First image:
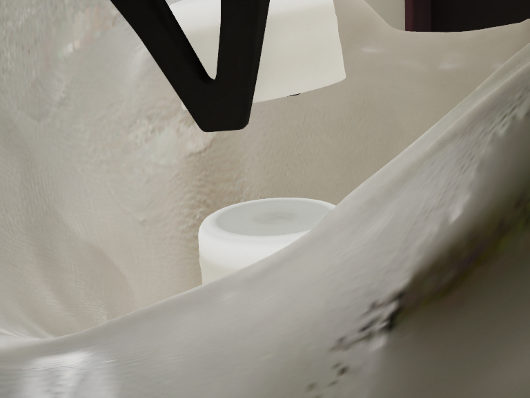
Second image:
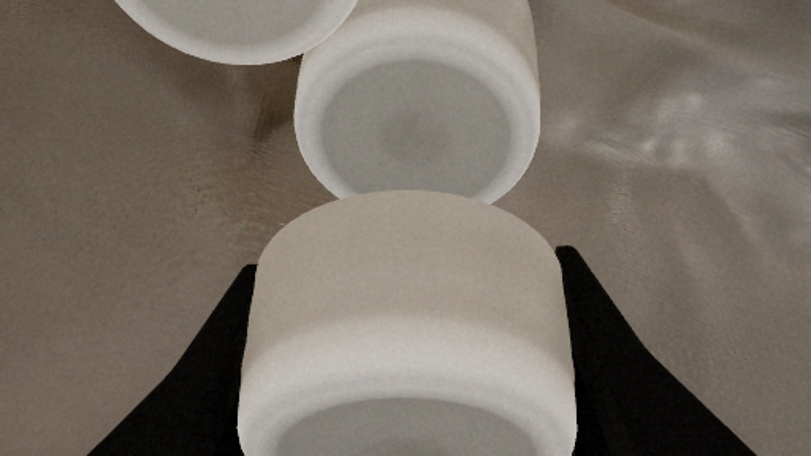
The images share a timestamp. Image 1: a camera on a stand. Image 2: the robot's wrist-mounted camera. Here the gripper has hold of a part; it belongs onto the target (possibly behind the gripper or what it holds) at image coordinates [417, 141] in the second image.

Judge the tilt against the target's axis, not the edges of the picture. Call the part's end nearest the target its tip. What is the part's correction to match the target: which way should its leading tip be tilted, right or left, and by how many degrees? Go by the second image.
Right, 1.6 degrees
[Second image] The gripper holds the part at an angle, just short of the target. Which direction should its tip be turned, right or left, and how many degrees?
Right, 1.6 degrees
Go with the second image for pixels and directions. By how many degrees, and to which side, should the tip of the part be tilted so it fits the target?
1.6° to the right
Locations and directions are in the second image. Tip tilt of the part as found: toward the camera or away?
As found, the tip is tilted 6.3° toward the camera.
